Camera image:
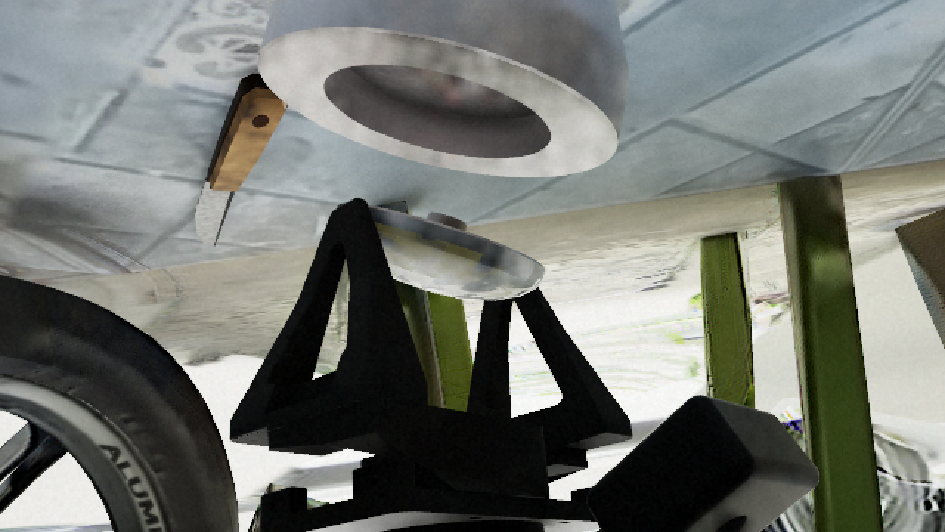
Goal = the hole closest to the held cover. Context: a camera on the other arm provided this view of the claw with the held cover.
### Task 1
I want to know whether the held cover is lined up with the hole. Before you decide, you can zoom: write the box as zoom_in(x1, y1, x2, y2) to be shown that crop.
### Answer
zoom_in(210, 0, 660, 450)
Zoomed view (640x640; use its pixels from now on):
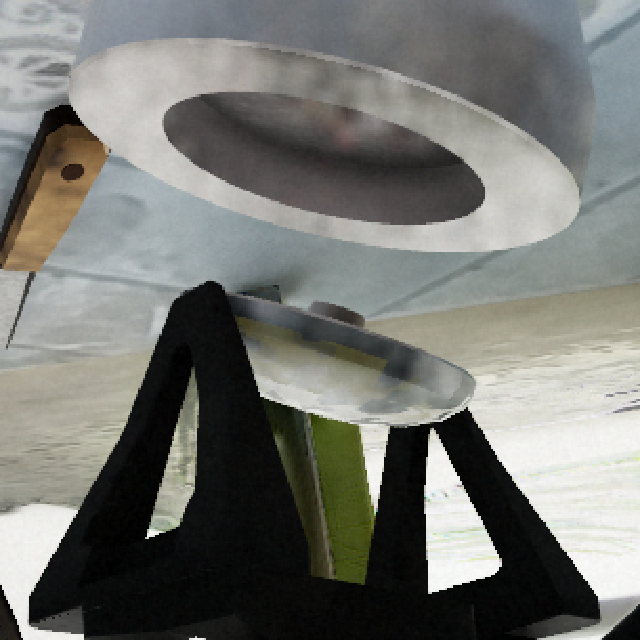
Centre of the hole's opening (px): (323, 165)
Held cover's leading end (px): (338, 309)
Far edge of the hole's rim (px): (315, 212)
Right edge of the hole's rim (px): (482, 203)
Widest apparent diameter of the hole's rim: 331 px
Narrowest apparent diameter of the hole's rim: 109 px
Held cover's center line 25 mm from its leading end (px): (309, 405)
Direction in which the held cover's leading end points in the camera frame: [0.29, -0.95, 0.08]
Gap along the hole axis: 30 mm
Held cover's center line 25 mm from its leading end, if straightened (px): (317, 406)
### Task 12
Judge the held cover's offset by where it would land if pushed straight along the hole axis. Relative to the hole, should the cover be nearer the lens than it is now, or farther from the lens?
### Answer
Nearer
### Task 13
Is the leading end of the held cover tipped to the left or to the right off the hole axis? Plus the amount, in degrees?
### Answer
Right, 4°
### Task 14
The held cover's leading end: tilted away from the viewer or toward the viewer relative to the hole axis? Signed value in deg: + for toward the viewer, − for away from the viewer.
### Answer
5
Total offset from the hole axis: 19 mm
